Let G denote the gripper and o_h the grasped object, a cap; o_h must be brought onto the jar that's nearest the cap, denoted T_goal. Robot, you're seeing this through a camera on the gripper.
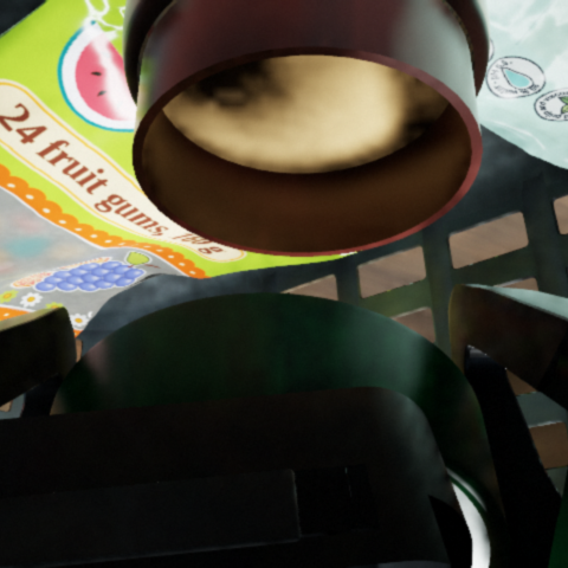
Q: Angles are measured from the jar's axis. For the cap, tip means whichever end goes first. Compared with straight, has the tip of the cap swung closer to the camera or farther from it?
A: farther

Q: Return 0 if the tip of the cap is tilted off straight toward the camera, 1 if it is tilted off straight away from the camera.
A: 1

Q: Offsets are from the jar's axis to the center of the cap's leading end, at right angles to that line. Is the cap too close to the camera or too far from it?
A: Too far

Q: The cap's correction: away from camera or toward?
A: Toward the camera.

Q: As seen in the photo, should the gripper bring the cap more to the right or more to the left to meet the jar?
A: It should bring it more to the right.

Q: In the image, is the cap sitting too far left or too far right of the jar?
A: Left

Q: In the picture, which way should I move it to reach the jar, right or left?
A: right
